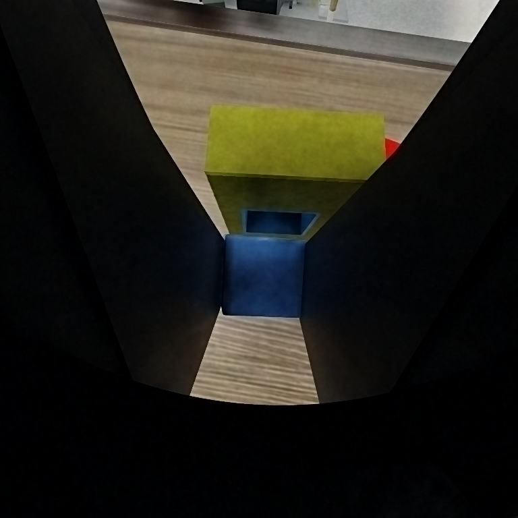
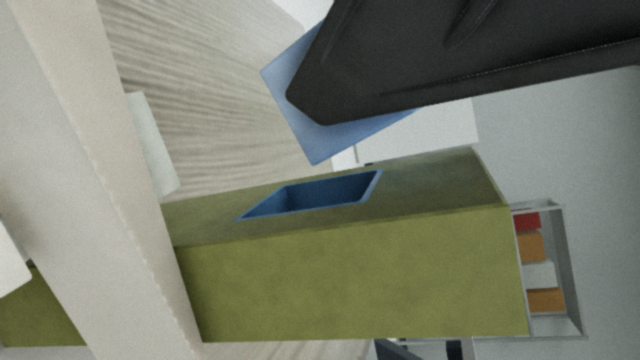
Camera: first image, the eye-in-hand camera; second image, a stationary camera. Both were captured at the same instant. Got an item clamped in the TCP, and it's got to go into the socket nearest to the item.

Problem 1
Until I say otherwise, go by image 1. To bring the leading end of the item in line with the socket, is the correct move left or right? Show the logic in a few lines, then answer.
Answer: Leading end at (260, 236), socket at (276, 224)
Gap along the axis ≈ 12.0 mm
Pushed straight in, it lands at (262, 208)
Its miss has a component of 15.1 px left
Scale that way ≈ 2.22 px/mm
Offset = 15.1 / 2.22 = 6.8 mm
Answer: right
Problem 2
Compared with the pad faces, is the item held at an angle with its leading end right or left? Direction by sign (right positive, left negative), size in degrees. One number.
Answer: 0
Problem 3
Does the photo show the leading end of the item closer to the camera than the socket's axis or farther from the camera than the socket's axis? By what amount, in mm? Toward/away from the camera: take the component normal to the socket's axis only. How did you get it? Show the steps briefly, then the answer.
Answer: Image 1: leading end at (260, 236), socket at (276, 224)
Image 2: leading end at (377, 131), socket at (314, 192)
Let g be the gap along the axis, d the offset away from image 1's camera, and s the offset to the right in image 1
s ≈ -6.8 mm
In image 1 it looks 4.9 mm out along the axis: 0.94 g + 0.33 d + 0.01 s = 4.9
In image 2 it looks 20.5 mm across the axis (right is positive): -0.95 d - 0.32 s = 20.5
Solving: g = 12.1 mm, d = -19.3 mm
Answer: closer, 19.3 mm
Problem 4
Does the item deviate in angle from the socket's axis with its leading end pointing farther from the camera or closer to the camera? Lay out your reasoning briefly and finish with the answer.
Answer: If it were straight, the item would be seen about 74° from end-on
It's seen about 90° from end-on
Its tail end leans 90 - 74 = 16° farther from the camera, so its leading end points closer to the camera
Answer: closer
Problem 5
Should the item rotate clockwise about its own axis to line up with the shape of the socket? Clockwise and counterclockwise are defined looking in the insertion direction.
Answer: no
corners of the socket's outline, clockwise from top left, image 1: (243, 210), (316, 214), (302, 235), (246, 232)
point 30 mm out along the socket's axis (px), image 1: (274, 285)
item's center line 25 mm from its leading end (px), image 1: (256, 297)
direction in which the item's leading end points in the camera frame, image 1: [0.07, -0.99, -0.10]
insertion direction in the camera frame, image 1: [0.05, -0.98, 0.18]
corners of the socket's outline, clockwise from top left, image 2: (237, 219), (284, 186), (379, 169), (359, 201)
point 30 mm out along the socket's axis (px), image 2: (287, 83)
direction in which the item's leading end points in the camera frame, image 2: [0.48, 0.88, 0.06]
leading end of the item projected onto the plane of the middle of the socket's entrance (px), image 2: (386, 173)
